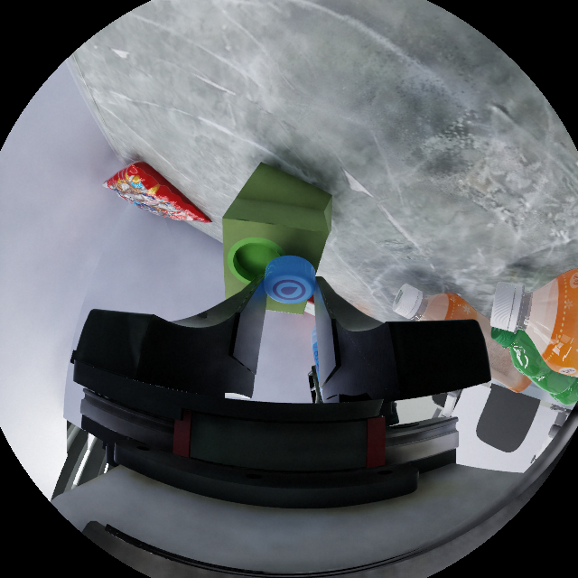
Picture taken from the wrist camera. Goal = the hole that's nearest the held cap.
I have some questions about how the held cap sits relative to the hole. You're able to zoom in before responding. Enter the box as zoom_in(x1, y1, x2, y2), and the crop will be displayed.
zoom_in(180, 150, 360, 330)
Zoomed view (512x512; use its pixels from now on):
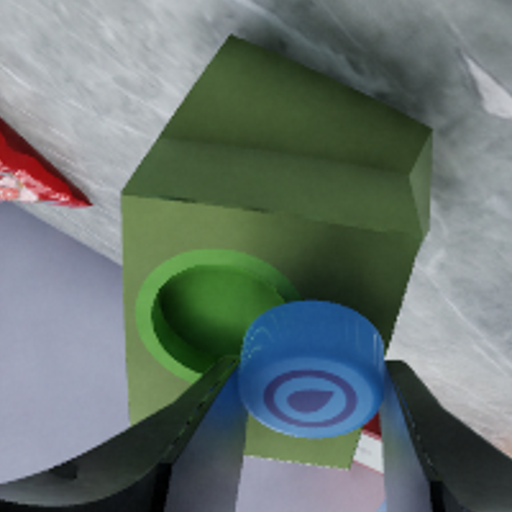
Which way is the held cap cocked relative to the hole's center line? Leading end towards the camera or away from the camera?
Towards
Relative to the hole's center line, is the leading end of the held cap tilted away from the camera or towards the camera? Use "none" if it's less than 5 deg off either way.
Towards
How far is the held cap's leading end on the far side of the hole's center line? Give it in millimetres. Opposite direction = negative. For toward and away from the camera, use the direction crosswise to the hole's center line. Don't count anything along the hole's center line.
0
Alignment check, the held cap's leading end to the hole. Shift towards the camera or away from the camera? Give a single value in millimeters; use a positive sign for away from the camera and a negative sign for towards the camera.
0
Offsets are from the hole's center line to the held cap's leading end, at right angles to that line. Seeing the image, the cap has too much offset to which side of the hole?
The right
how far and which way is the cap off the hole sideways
23 mm right
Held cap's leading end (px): [313, 352]
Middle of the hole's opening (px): [220, 325]
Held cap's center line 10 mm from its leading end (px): [311, 385]
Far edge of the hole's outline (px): [216, 377]
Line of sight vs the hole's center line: 38.5 deg
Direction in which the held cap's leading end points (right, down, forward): [0.05, -0.78, 0.62]
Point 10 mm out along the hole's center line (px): [214, 351]
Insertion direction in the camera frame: [0.04, -0.69, 0.72]
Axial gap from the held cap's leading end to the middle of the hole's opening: 5 mm
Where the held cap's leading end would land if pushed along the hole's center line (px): [314, 339]
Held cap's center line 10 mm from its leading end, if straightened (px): [311, 381]
